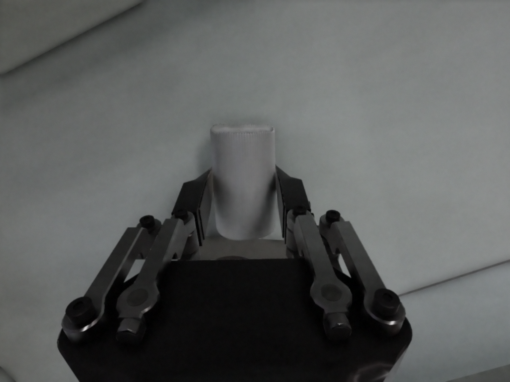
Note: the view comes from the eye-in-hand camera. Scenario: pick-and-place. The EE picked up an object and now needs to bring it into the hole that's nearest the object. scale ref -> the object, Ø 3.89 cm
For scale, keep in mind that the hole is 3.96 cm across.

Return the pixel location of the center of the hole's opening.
[233, 273]
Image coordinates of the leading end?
[246, 227]
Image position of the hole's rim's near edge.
[231, 294]
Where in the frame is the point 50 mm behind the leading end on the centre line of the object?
[243, 150]
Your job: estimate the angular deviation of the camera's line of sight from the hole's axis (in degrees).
53°
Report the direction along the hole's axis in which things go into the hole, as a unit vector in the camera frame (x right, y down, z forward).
[-0.08, 0.93, 0.36]
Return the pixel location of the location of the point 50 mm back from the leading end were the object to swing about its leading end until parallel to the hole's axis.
[252, 150]
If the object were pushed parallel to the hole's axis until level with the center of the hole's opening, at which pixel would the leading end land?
[243, 267]
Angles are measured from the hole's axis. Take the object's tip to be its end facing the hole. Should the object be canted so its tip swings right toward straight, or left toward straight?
Left
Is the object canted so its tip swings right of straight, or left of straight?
Right
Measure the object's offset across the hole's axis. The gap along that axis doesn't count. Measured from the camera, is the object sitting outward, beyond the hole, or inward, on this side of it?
Outward
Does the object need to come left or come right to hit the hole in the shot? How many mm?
Left, 6.1 mm
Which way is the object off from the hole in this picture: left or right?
right
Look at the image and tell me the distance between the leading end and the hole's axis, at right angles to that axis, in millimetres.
8.9 mm
